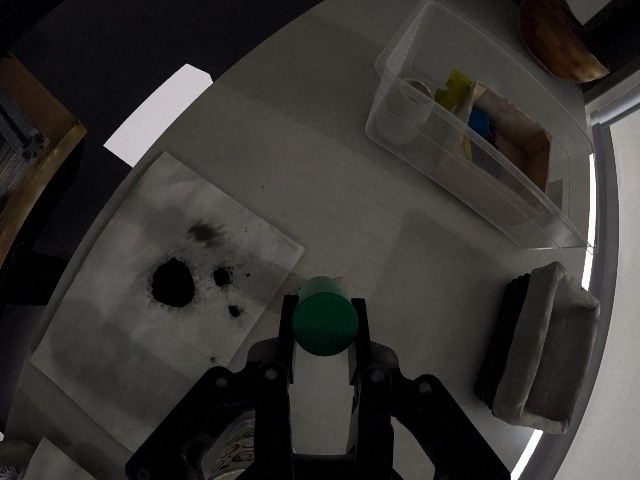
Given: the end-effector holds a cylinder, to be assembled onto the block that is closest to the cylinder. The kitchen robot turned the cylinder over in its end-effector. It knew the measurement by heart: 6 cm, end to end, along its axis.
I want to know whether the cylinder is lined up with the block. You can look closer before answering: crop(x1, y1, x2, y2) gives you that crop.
crop(260, 240, 400, 380)
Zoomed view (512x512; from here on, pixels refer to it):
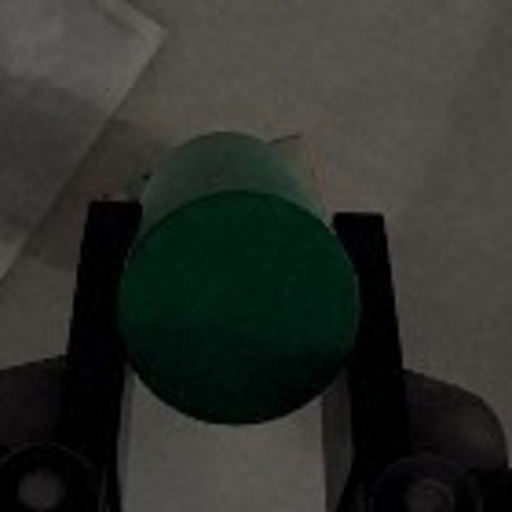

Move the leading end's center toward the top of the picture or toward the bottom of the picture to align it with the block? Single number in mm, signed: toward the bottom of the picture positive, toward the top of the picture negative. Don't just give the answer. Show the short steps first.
Leading end at (223, 214), block at (246, 234)
Gap along the axis ≈ 5.4 mm
Pushed straight on, it lands at (217, 214)
Its miss has a component of 19.5 px toward the top of the picture
Scale that way ≈ 5.64 px/mm
Offset = 19.5 / 5.64 = 3.5 mm
So: 3.5

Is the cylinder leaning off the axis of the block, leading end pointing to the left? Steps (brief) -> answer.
Leading end at (223, 214)
50 mm back along its center line: (237, 297)
If it were straight, that would be at (308, 212)
The difference has a component of 67.3 px to the left
At about 7.75 px/mm, that's 67.3 / 7.75 = 8.7 mm
Its tail end leans asin(8.7 / 50) = 10° that way, so its leading end points to the right
So: no

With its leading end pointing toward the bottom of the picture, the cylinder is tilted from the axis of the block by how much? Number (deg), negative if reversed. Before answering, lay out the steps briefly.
Leading end at (223, 214)
50 mm back along its center line: (237, 297)
If it were straight, that would be at (308, 212)
The difference has a component of 85.1 px toward the bottom of the picture
At about 7.94 px/mm, that's 85.1 / 7.94 = 10.7 mm
Its tail end leans asin(10.7 / 50) = 12° that way, so its leading end points toward the top of the picture
So: -12

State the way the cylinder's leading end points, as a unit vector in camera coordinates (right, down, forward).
[-0.03, -0.01, 1.00]

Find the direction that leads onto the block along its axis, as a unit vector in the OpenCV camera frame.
[-0.21, 0.20, 0.96]
